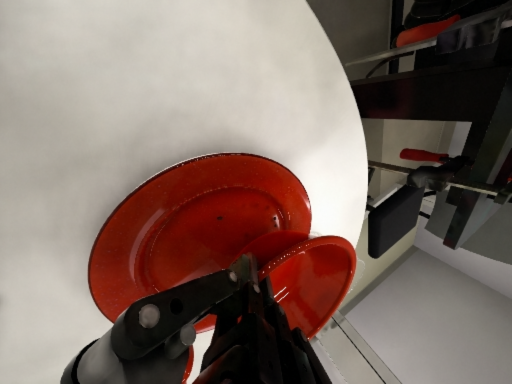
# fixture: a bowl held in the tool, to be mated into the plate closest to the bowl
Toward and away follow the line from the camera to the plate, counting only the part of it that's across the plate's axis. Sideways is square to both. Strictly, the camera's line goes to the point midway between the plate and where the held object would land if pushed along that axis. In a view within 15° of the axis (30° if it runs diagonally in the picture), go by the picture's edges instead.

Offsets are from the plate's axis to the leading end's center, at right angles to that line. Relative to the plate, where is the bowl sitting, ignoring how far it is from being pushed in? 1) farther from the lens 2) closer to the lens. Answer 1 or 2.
1

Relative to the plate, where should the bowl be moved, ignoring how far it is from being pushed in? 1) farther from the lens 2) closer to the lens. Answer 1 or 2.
2

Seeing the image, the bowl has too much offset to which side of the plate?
The right

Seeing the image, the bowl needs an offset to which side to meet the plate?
The left

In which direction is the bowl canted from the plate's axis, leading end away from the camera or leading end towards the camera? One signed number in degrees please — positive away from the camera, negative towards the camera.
1

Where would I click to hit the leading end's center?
(265, 266)

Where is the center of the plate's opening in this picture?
(237, 256)

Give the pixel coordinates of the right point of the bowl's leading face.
(297, 242)

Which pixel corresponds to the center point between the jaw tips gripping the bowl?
(249, 265)

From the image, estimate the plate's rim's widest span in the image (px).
194

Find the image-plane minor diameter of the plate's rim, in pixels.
131

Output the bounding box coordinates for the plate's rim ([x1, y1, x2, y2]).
[129, 171, 308, 322]

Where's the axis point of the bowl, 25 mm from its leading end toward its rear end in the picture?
(277, 281)

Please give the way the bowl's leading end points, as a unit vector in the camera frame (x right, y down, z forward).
[-0.45, -0.36, 0.82]

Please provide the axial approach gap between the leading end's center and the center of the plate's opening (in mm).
25

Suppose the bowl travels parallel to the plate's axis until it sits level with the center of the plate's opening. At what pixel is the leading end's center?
(257, 252)

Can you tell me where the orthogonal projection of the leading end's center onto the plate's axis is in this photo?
(245, 271)
